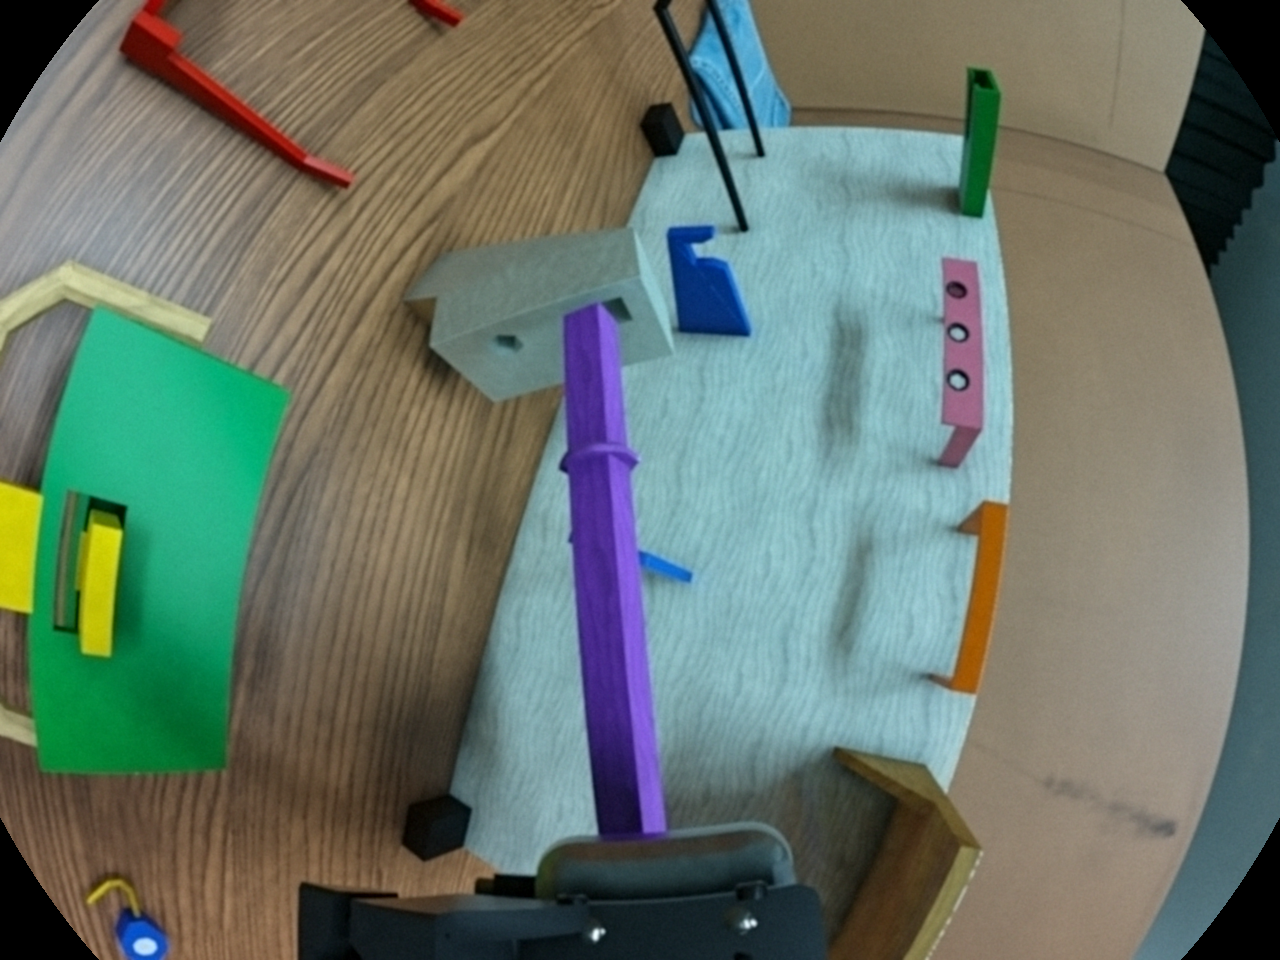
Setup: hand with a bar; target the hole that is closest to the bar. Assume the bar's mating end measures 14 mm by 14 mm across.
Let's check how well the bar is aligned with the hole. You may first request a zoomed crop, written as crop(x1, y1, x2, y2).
crop(440, 200, 670, 430)
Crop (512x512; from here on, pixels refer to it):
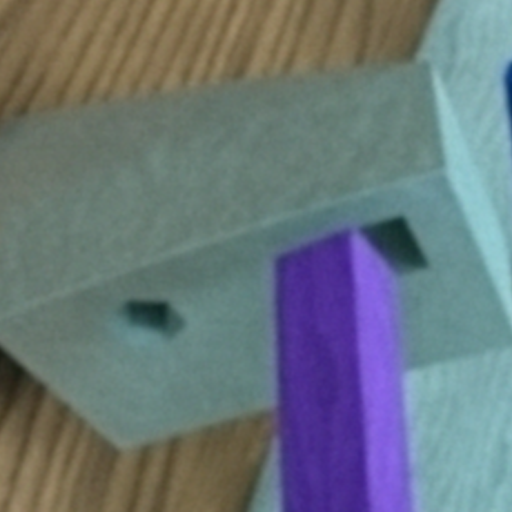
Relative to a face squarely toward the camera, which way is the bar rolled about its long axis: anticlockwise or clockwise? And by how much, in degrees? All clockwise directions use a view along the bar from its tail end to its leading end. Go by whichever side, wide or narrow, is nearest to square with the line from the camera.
anticlockwise, 27.4°
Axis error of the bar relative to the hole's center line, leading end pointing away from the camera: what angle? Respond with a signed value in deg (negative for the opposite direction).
-1.3
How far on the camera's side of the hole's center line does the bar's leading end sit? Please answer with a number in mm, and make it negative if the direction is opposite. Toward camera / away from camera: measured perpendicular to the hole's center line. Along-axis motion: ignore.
10
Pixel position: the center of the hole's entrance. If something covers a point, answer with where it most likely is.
(375, 253)
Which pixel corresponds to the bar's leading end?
(334, 263)
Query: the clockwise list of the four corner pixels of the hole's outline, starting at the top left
(317, 239), (404, 214), (431, 267), (349, 289)
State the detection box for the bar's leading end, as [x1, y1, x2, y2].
[272, 224, 393, 300]
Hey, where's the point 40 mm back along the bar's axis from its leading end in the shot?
(347, 487)
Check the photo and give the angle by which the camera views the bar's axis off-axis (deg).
51.2°
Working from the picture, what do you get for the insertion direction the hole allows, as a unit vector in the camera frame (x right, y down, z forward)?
[-0.10, -0.93, 0.36]
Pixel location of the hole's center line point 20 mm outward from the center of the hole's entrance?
(383, 346)
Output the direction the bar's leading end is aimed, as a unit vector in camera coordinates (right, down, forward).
[-0.09, -0.94, 0.34]
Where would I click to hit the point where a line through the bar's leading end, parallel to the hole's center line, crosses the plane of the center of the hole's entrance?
(331, 215)
